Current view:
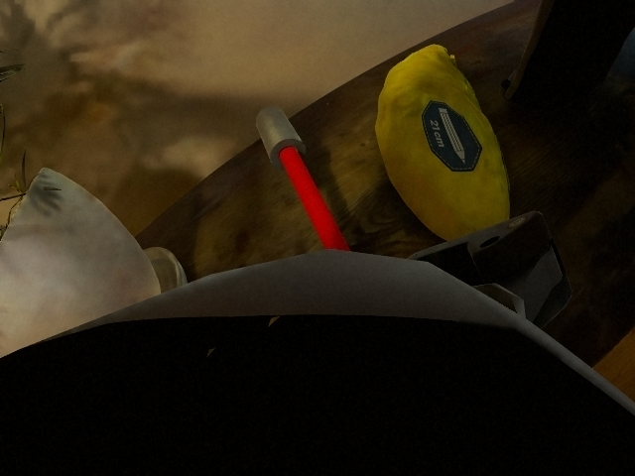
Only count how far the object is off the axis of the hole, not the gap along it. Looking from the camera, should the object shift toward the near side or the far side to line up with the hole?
Far side
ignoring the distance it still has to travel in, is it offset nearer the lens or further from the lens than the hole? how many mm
nearer the lens, 5 mm
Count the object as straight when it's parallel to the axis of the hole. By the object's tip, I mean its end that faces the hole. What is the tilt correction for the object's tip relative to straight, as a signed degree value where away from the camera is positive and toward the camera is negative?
+21°
